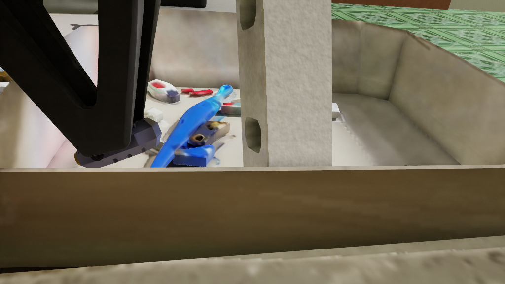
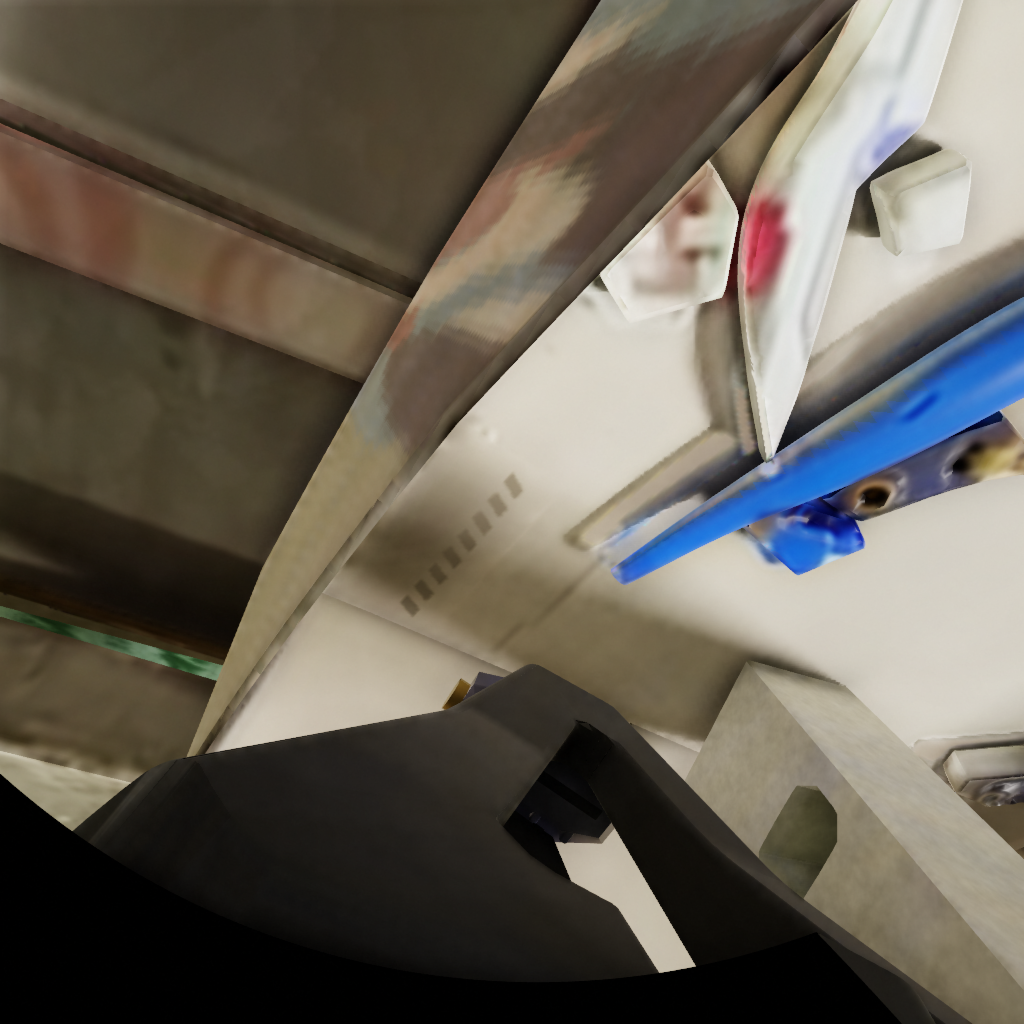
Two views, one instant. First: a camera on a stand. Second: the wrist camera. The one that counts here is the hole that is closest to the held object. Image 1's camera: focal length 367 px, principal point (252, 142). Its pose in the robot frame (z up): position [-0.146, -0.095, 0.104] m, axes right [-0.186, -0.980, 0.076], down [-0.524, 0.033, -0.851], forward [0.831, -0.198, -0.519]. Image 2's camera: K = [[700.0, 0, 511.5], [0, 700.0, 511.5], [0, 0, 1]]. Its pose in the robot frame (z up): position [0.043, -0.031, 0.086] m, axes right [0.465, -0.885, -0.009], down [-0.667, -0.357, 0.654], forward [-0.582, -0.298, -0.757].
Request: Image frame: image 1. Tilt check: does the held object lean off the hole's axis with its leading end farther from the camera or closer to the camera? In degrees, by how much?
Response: 15° closer
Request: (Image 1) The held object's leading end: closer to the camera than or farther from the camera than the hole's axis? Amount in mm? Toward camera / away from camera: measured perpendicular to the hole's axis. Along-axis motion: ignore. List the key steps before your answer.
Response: Image 1: leading end at (157, 129), hole at (252, 134)
Image 2: leading end at (622, 809), hole at (795, 846)
Let g be the gap along the axis, d the offset away from image 1's camera, and s the offset downward in image 1
s ≈ -4.3 mm
In image 1 it looks 32.3 mm out along the axis: 0.96 g + 0.29 d = 32.3
In image 2 it looks -0.2 mm across the axis (down is positive): -0.87 d - 0.5 s = -0.2
Solving: g = 32.8 mm, d = 2.7 mm
Answer: 2.7 mm farther
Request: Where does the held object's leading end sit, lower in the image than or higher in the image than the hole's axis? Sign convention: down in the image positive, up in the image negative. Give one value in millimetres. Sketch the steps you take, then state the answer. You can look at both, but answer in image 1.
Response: Leading end at (157, 129), hole at (252, 134)
Gap along the axis ≈ 32.9 mm
Pushed straight in, it lands at (249, 122)
Its miss has a component of 11.9 px up in the image
Scale that way ≈ 2.75 px/mm
Offset = 11.9 / 2.75 = 4.3 mm
Answer: -4.3
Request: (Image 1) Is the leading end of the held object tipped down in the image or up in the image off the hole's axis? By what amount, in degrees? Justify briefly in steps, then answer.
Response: Leading end at (157, 129)
20 mm back along its center line: (102, 150)
If it were straight, that would be at (94, 134)
The difference has a component of 16.2 px down in the image
At about 3.0 px/mm, that's 16.2 / 3.0 = 5.4 mm
Its rear end leans asin(5.4 / 20) = 16° that way, so its leading end points up in the image
Answer: 16° up
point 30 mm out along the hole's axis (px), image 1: (167, 141)
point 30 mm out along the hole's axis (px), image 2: (623, 811)
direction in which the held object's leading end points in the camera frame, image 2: [0.83, 0.56, -0.01]
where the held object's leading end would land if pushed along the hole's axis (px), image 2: (818, 850)
